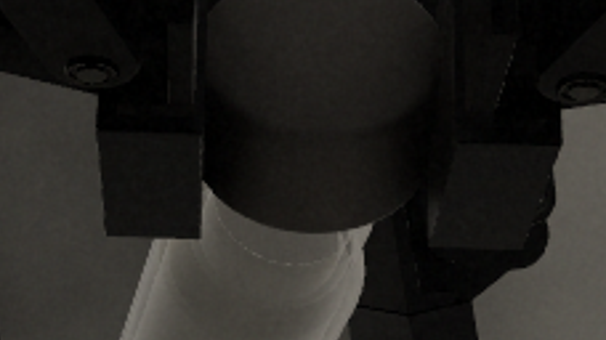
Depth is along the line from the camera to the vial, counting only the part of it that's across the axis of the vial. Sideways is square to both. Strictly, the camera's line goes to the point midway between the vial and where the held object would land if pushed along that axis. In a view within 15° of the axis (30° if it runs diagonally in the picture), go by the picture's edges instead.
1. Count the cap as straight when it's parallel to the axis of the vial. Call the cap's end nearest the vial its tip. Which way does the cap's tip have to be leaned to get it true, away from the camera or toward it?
Away
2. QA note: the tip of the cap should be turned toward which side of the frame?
Left
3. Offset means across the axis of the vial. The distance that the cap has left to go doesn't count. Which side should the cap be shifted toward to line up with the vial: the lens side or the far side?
the far side
